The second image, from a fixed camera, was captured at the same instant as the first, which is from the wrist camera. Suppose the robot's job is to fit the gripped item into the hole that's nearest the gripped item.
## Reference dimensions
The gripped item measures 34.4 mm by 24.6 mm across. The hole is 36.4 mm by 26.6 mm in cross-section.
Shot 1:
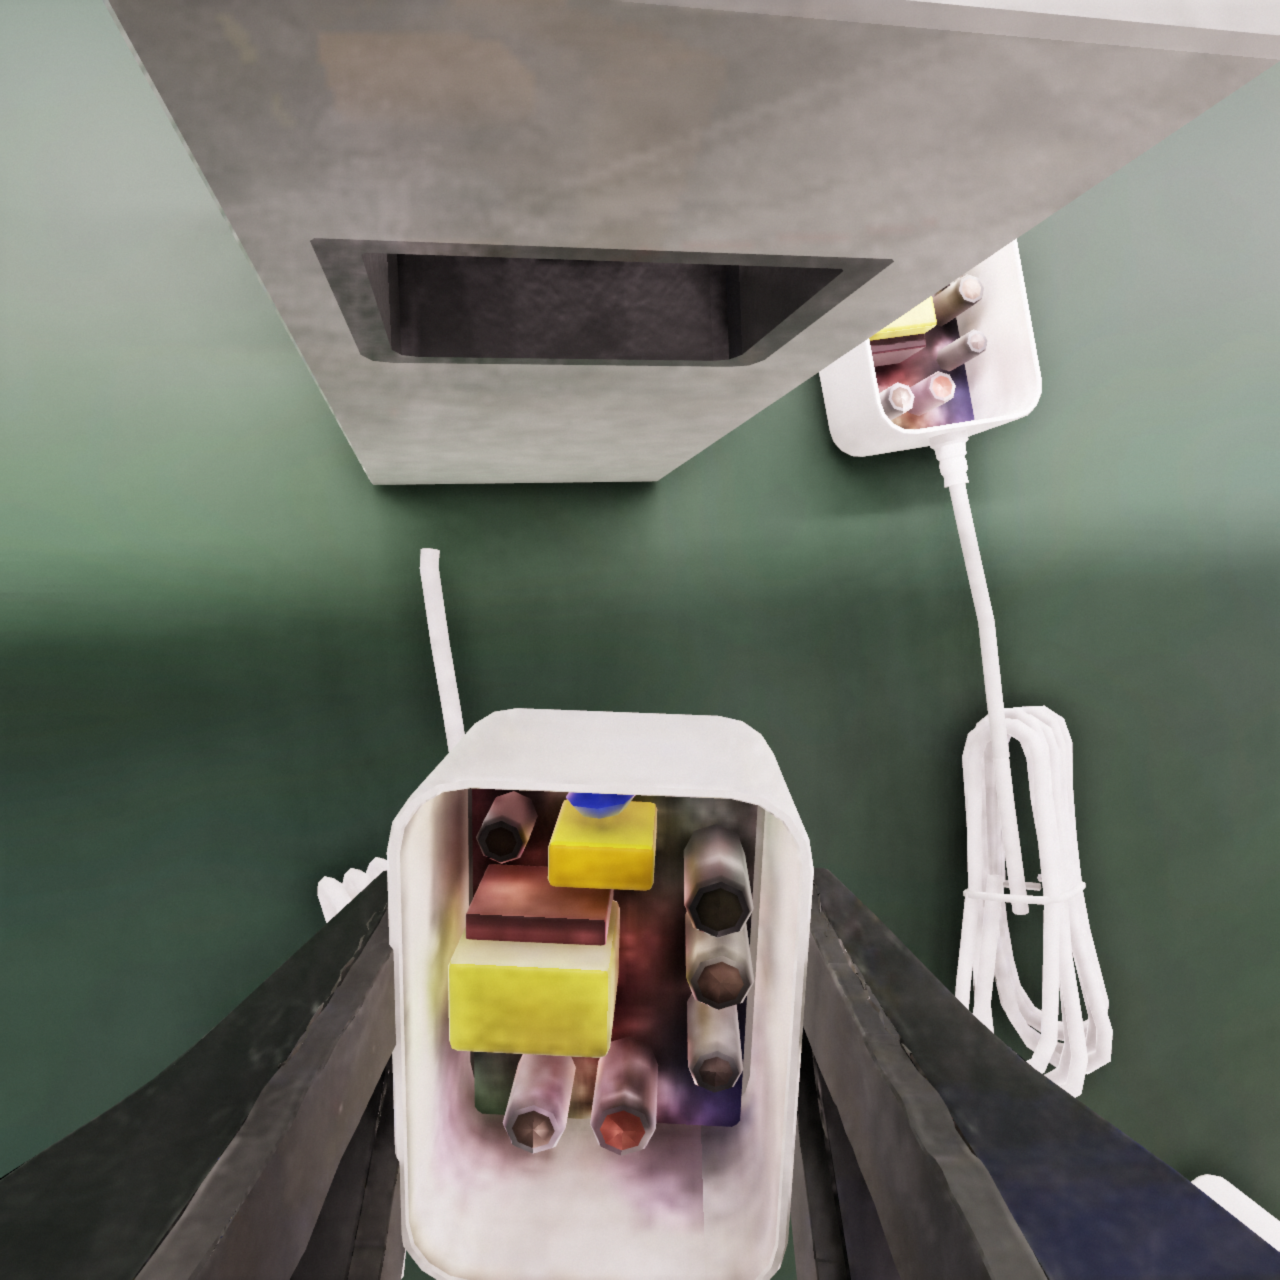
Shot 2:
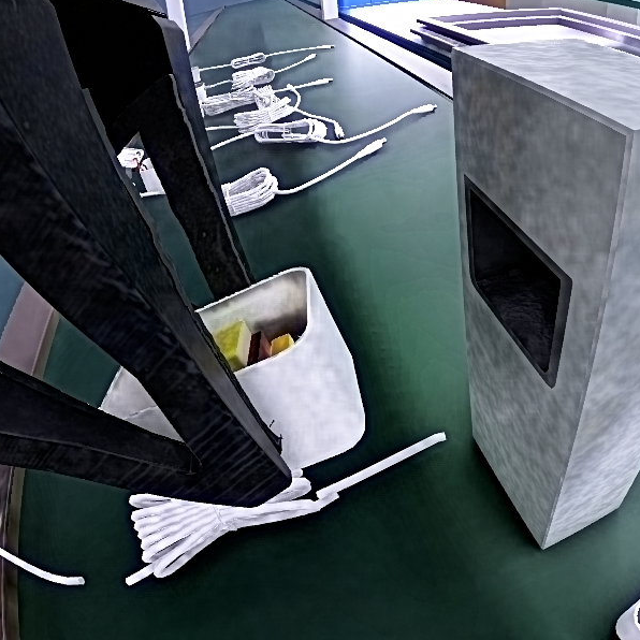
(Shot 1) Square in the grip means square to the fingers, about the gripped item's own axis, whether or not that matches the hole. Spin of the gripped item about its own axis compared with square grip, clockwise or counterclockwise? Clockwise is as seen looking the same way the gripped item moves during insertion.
counterclockwise

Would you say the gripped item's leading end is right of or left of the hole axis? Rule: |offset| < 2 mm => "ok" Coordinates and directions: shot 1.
ok

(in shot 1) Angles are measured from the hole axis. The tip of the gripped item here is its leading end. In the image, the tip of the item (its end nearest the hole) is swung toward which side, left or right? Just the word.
right

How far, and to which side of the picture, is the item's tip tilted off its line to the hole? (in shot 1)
3.5° to the right

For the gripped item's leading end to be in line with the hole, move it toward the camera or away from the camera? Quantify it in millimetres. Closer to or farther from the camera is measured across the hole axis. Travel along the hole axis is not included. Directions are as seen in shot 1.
toward, 1.9 mm

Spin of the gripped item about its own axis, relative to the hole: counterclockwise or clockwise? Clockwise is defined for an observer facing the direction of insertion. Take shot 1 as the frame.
counterclockwise

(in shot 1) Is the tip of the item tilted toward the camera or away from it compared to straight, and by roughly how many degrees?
Toward the camera, 10.2°

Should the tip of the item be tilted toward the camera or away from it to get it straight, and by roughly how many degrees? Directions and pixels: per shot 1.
Away from the camera, 10.2°
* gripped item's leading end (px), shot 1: [610, 735]
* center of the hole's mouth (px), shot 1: [589, 317]
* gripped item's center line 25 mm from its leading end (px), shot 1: [605, 984]
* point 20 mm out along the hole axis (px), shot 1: [598, 545]
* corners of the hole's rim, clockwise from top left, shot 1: [362, 252], [845, 269], [742, 361], [386, 356]
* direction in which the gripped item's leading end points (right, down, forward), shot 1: [0.03, -0.98, -0.20]
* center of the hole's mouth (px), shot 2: [508, 280]
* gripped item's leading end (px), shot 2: [338, 343]
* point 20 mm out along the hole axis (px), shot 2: [418, 309]
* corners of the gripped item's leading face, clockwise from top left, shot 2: [310, 263], [355, 351], [375, 432], [313, 331]
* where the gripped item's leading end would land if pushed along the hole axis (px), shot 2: [509, 288]
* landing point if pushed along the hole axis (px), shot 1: [593, 324]
